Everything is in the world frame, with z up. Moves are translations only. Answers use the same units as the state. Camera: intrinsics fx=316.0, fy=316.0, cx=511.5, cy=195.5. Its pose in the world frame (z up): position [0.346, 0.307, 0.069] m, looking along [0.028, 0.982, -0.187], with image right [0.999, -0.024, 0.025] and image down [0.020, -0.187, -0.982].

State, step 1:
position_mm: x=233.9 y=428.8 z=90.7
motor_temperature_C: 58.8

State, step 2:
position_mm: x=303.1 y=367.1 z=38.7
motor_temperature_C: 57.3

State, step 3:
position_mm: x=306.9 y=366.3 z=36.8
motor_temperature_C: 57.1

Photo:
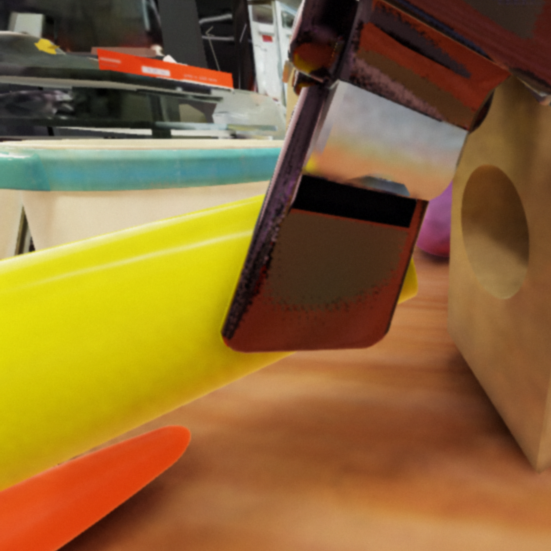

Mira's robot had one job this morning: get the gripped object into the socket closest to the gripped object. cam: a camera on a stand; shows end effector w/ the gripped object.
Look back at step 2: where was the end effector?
x=303.1 y=367.1 z=38.7
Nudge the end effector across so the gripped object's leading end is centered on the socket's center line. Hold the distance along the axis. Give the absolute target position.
x=311.9 y=358.5 z=36.5
